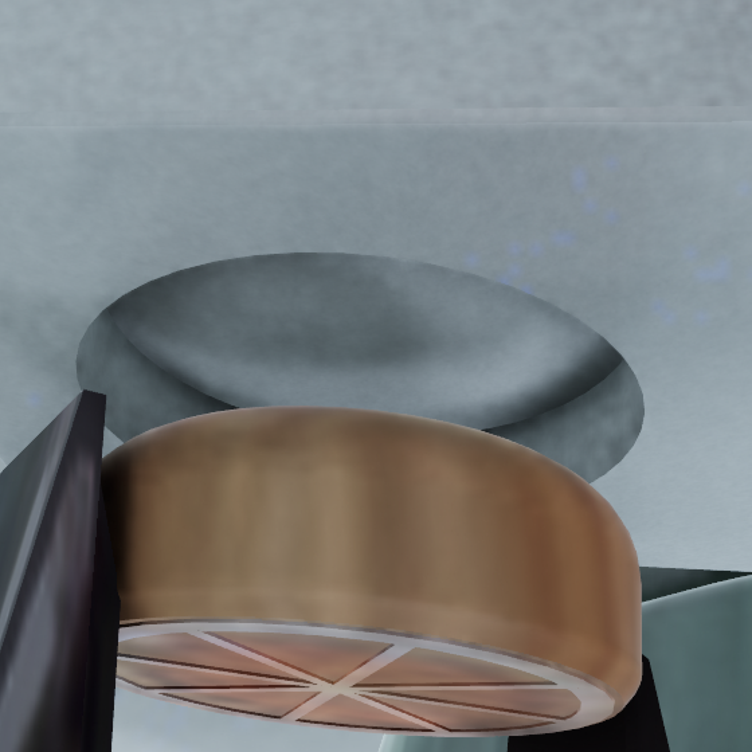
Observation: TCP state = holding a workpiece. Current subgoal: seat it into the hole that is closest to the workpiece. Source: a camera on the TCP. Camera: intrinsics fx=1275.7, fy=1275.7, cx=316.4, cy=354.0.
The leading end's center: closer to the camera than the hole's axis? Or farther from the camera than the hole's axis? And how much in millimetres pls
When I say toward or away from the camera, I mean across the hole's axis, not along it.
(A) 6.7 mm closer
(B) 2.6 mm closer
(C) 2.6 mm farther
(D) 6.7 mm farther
B
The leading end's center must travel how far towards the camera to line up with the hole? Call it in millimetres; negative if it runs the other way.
-2.6
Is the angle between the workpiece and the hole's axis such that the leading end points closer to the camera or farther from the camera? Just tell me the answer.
closer
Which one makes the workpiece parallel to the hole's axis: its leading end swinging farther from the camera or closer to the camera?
farther
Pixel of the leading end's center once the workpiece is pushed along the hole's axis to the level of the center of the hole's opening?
[363, 401]
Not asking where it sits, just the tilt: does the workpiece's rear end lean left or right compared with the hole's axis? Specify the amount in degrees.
0°
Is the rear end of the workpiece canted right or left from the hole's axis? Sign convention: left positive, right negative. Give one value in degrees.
0
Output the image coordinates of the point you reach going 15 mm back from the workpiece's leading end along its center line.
[341, 633]
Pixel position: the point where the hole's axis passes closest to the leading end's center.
[347, 495]
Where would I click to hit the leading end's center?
[355, 486]
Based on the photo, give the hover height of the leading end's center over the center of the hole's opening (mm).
9.7
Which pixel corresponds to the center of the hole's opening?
[355, 412]
